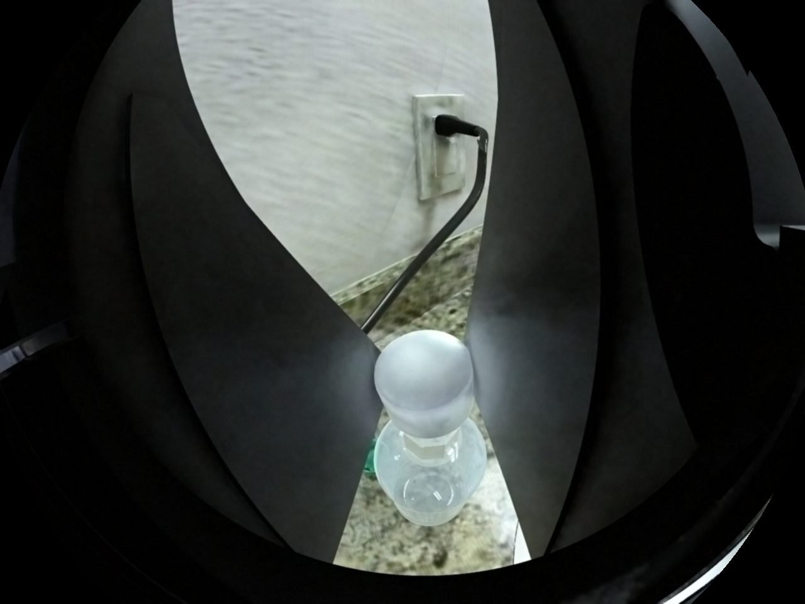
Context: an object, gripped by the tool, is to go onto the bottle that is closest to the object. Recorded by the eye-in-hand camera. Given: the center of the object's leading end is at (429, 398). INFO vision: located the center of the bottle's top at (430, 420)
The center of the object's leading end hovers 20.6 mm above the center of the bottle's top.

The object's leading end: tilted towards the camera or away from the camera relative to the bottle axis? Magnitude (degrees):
1 deg away
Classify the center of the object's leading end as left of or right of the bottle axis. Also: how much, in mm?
0 mm
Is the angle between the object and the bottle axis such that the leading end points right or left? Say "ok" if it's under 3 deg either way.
right
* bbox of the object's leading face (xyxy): [386, 363, 473, 438]
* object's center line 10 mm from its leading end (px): (425, 382)
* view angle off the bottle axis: 25 deg
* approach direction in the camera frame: [0.08, 0.75, 0.65]
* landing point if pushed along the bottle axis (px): (429, 424)
